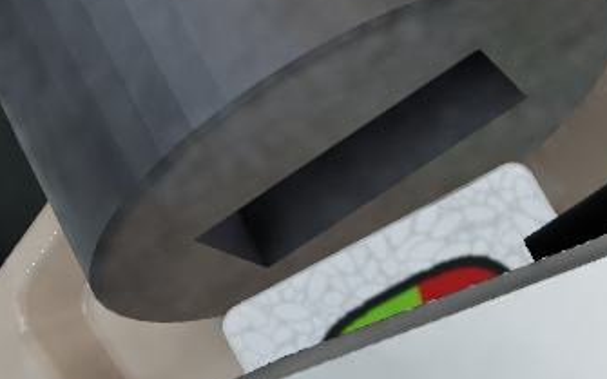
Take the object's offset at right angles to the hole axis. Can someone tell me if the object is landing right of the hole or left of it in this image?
It's landing left of it.
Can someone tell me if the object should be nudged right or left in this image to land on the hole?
It should be nudged right.
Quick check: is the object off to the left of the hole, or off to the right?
It's off to the left.
